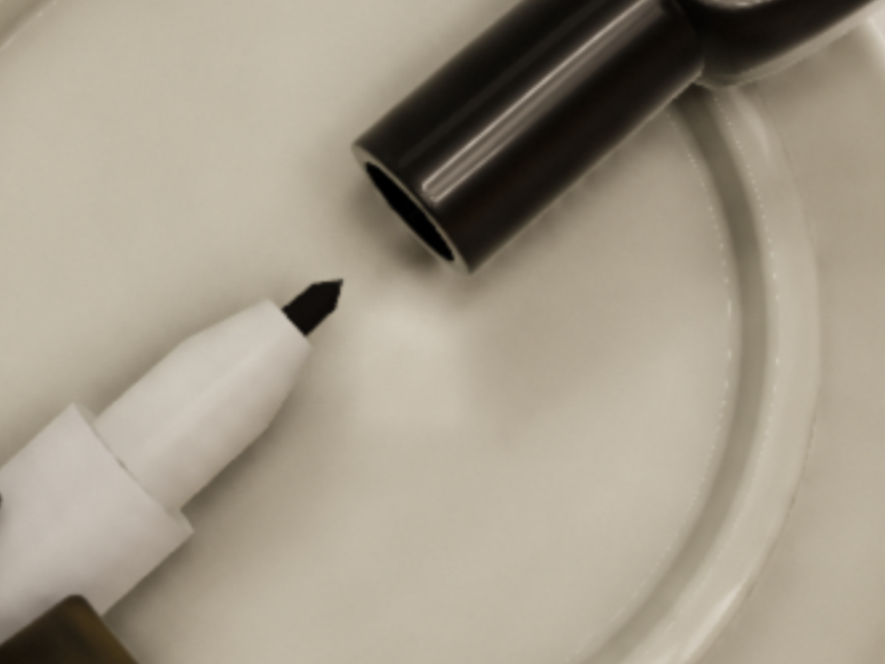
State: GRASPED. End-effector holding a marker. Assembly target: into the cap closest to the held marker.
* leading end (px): (344, 278)
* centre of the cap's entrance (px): (409, 211)
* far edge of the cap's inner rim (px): (401, 218)
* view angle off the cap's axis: 81.0°
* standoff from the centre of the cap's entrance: 5 mm
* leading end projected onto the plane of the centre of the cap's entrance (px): (410, 220)
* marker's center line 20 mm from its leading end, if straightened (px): (82, 512)
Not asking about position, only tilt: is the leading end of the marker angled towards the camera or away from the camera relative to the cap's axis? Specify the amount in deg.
away, 0.9°
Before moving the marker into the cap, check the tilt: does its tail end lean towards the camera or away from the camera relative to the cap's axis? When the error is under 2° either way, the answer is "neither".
neither
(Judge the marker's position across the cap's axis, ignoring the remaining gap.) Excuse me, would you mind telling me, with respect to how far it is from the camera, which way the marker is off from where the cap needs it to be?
Too far from the camera
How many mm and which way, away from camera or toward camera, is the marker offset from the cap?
2 mm away from the camera.
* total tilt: 0.9°
